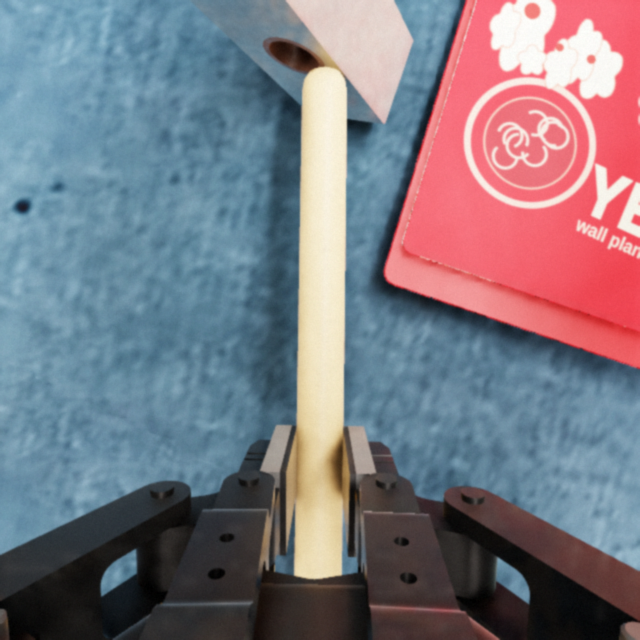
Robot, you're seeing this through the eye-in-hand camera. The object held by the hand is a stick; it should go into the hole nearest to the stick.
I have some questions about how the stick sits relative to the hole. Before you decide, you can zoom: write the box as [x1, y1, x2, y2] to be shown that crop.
[220, 0, 510, 290]
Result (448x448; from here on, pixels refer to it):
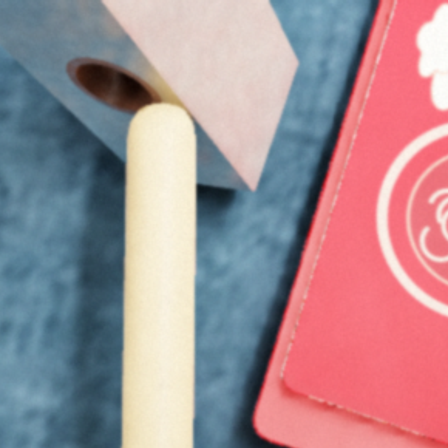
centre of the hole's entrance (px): [114, 88]
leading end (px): [161, 107]
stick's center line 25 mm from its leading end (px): [160, 244]
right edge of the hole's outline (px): [153, 104]
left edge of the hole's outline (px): [75, 71]
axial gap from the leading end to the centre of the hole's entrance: 0.0008 m
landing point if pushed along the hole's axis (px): [163, 103]
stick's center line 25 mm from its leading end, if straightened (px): [120, 236]
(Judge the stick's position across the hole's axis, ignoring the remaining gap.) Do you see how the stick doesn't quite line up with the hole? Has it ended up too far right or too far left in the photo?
It's ended up too far right.
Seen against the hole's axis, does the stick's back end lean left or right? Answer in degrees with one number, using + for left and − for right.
-18
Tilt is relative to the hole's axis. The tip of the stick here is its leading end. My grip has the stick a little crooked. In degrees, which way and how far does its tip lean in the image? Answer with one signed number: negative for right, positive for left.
18°
